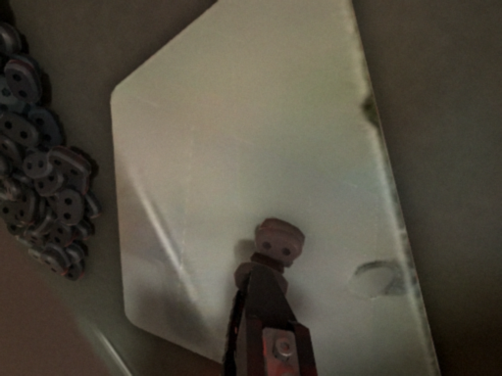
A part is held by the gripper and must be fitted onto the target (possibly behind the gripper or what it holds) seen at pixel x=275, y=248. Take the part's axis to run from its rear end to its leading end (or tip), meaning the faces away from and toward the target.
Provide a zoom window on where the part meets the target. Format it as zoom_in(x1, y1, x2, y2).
zoom_in(200, 210, 310, 320)
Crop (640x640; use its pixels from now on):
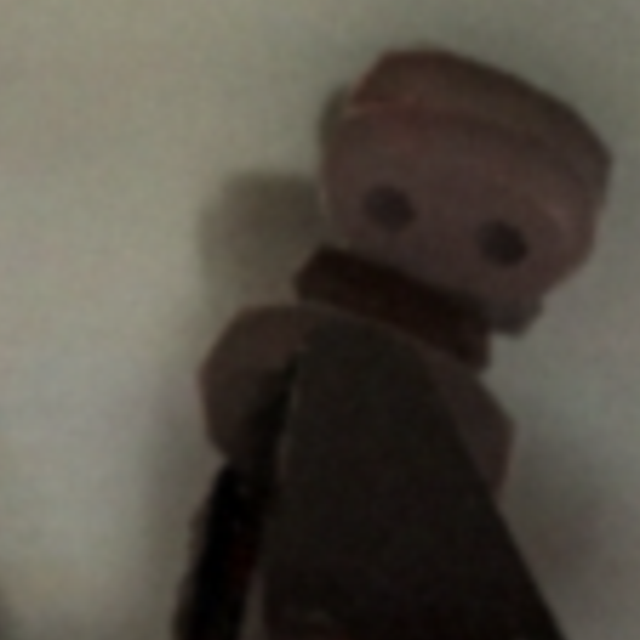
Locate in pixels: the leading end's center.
(368, 386)
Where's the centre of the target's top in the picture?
(442, 225)
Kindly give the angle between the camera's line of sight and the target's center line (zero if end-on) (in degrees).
41.1
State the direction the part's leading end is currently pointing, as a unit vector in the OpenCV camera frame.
[0.29, -0.47, 0.83]
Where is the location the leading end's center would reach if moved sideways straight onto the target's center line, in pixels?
(364, 382)
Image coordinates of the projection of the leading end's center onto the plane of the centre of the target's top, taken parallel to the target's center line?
(446, 228)
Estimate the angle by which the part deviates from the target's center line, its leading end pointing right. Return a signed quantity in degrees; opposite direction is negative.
-3.1
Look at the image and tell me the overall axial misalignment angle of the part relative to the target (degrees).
3.3
